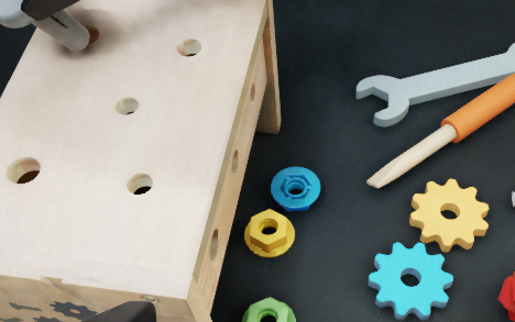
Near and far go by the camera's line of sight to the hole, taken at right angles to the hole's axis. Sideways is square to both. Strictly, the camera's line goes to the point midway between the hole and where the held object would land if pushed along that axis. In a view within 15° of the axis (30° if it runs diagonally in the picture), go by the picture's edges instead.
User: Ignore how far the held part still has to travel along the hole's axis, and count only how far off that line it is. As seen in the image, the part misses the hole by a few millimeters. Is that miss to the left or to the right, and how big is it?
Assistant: To the left, 4 mm
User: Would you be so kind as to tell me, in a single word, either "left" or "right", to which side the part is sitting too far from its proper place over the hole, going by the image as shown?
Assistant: left
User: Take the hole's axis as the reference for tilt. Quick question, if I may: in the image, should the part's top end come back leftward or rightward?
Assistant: It should come back 21° rightward.
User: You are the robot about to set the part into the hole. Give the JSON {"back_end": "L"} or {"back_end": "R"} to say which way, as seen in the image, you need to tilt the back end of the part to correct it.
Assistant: {"back_end": "R"}
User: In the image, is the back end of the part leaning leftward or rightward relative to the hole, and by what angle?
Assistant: Leftward, 21°
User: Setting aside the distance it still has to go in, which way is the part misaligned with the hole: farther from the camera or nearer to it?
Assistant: Nearer
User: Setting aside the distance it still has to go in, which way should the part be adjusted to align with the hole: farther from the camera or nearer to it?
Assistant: Farther
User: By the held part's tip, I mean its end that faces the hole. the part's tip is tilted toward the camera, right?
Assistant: no
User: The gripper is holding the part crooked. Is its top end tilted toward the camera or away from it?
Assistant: toward
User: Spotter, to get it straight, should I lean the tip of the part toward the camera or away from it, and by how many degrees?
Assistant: Toward the camera, 11°
